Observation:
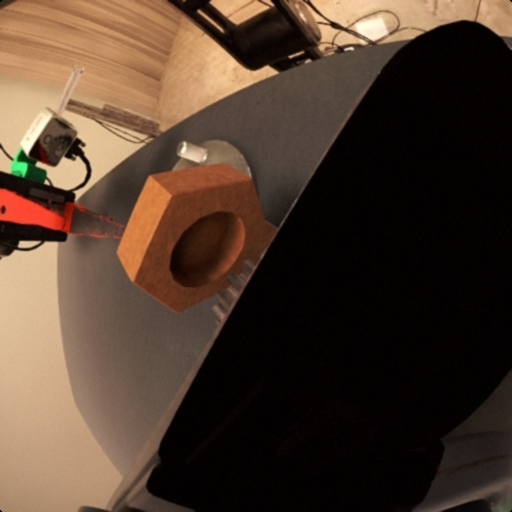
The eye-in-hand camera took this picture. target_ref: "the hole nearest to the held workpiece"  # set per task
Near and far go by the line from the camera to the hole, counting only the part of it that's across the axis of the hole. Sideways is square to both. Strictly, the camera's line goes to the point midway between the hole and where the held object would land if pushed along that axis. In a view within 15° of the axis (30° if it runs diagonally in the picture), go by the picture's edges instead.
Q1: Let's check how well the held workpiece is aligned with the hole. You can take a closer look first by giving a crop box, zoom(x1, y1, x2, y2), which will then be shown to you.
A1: zoom(100, 130, 310, 340)
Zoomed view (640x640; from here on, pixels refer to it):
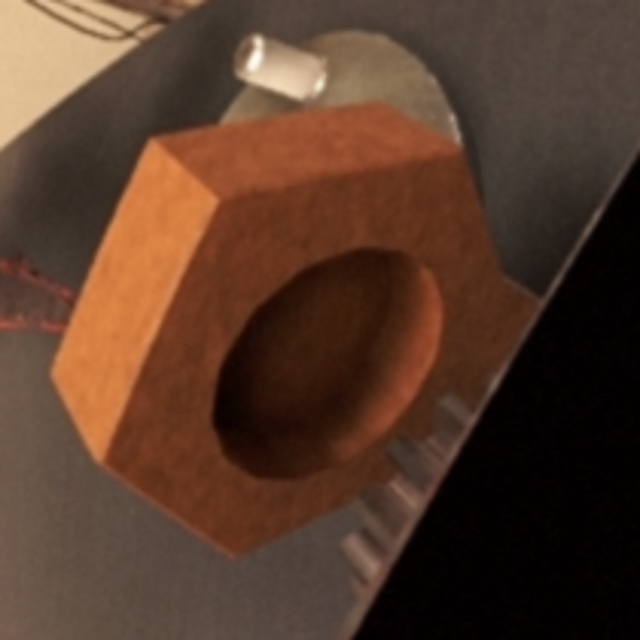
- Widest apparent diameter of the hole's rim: 276 px
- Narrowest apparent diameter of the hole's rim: 177 px
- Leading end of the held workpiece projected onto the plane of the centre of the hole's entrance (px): (354, 386)
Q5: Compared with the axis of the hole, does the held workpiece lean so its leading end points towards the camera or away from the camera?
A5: Away
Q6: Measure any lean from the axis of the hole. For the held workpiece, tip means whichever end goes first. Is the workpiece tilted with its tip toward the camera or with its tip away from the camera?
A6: It's tilted 5° with its tip away from the camera.
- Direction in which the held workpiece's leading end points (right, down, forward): [-0.62, -0.52, 0.58]
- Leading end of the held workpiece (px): (464, 491)
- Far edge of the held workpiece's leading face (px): (510, 536)
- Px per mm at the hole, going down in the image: 6.4
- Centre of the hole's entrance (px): (335, 372)
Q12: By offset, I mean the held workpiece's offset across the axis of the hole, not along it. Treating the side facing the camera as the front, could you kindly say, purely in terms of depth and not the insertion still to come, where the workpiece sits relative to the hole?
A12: Behind it
